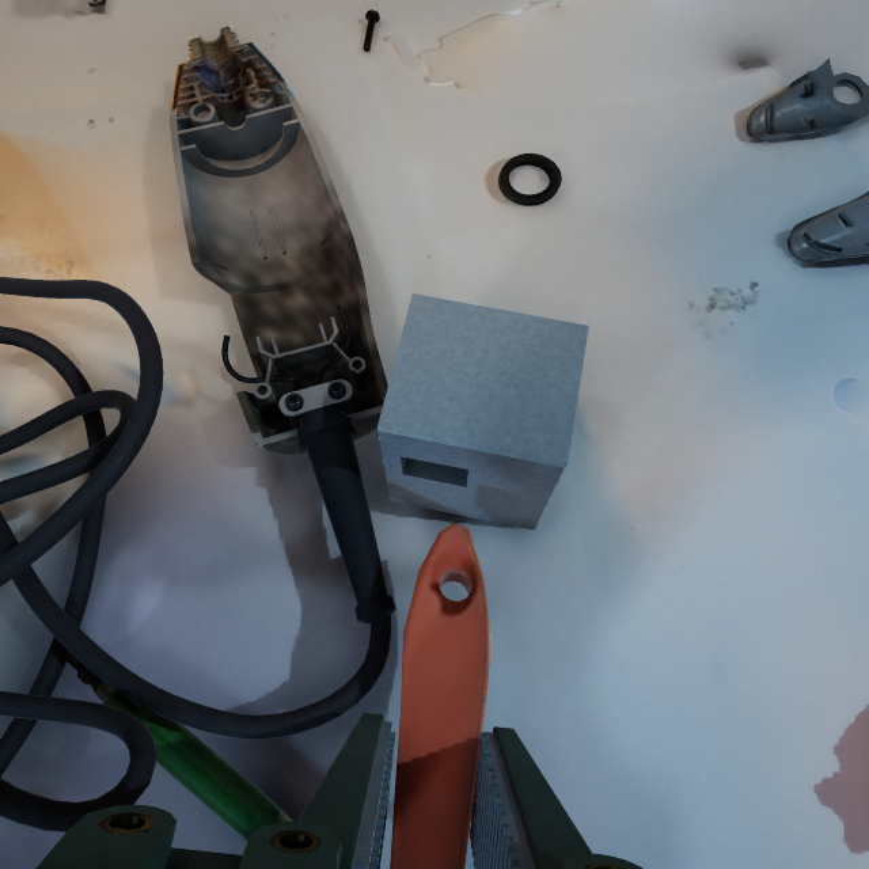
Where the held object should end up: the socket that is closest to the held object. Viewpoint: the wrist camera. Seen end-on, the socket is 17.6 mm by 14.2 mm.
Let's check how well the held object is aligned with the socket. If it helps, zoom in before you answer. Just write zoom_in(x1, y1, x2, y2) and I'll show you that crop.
zoom_in(180, 370, 640, 830)
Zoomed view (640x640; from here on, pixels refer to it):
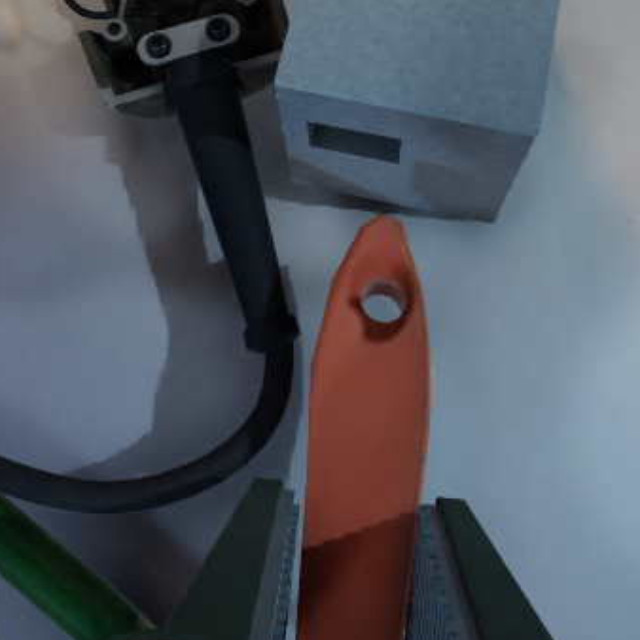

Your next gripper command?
Swing the held object's tail end 4° left and 4° farther from the camera, pivoting on its leading end. Shift the held object 8.7 mm left and 2.0 mm farther from the camera. Then guide it straight in.

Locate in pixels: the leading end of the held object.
(384, 225)

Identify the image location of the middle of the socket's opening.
(353, 143)

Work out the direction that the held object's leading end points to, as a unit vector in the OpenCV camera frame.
[0.13, -0.89, 0.44]

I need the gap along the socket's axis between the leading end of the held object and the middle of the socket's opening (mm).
14.7 mm

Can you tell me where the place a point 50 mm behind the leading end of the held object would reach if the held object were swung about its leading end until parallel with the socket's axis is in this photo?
(324, 518)

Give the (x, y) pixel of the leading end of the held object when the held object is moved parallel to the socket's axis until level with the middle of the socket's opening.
(400, 149)

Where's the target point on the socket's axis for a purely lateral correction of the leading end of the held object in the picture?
(337, 217)

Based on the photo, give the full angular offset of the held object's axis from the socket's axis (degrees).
6°
